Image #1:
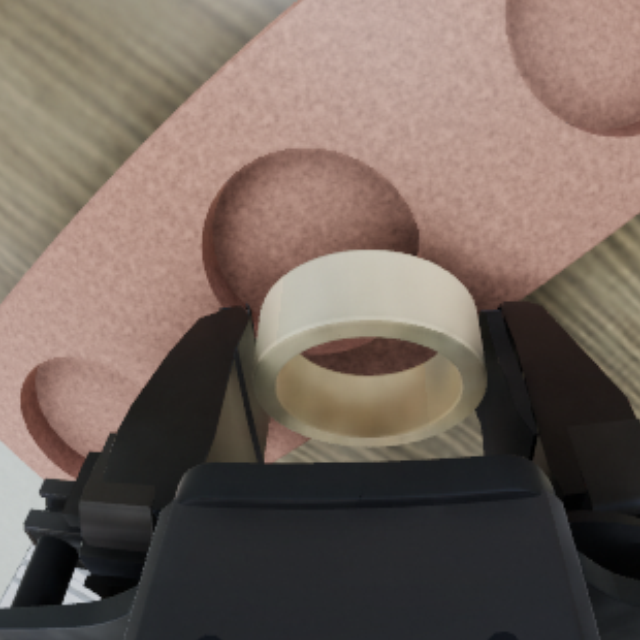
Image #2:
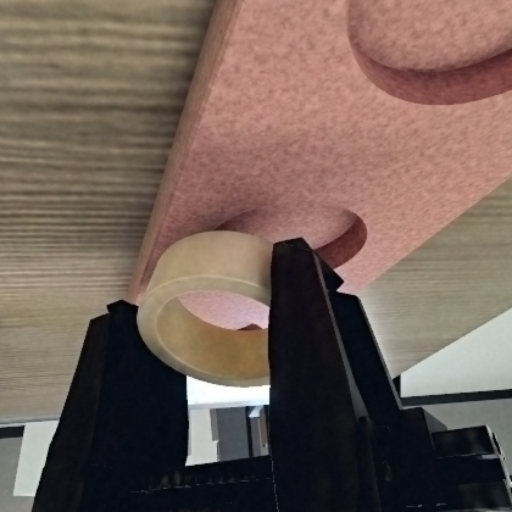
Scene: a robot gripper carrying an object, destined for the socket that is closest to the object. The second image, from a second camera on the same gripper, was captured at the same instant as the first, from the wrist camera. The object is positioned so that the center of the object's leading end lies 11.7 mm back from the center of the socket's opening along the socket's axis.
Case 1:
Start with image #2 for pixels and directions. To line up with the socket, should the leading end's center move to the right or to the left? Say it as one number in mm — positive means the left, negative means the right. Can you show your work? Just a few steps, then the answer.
Leading end at (234, 290), socket at (285, 248)
Gap along the axis ≈ 11.7 mm
Pushed straight in, it lands at (230, 250)
Its miss has a component of 54.0 px to the left
Scale that way ≈ 3.69 px/mm
Offset = 54.0 / 3.69 = 14.6 mm
So: -14.6

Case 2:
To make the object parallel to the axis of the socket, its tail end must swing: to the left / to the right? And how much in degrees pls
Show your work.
Leading end at (234, 290)
10 mm back along its center line: (227, 321)
If it were straight, that would be at (237, 328)
The difference has a component of 8.0 px to the left
At about 4.18 px/mm, that's 8.0 / 4.18 = 1.9 mm
Its tail end leans asin(1.9 / 10) = 11° that way, so its leading end points to the right
So: Right, 11 deg

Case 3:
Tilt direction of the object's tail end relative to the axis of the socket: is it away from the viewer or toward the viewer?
Toward

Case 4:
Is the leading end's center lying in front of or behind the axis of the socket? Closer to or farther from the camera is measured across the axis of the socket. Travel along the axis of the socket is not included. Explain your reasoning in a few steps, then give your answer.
Image #2: leading end at (234, 290), socket at (285, 248)
Image #1: leading end at (369, 326), socket at (309, 258)
Let g be the gap along the axis, d the offset away from image #2's camera, and s the offset to the right in image #2
s ≈ -14.6 mm
In image #2 it looks 8.5 mm out along the axis: 0.88 g + 0.47 d + 0.03 s = 8.5
In image #1 it looks 9.2 mm out along the axis: 0.39 g - 0.91 d - 0.15 s = 9.2
Solving: g = 11.6 mm, d = -2.7 mm
So: In front
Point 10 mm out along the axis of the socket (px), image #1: (303, 278)
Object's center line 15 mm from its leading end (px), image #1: (370, 394)
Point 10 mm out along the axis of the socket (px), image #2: (290, 282)
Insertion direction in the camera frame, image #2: [-0.09, -0.84, 0.54]
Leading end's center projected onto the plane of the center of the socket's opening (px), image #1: (369, 298)
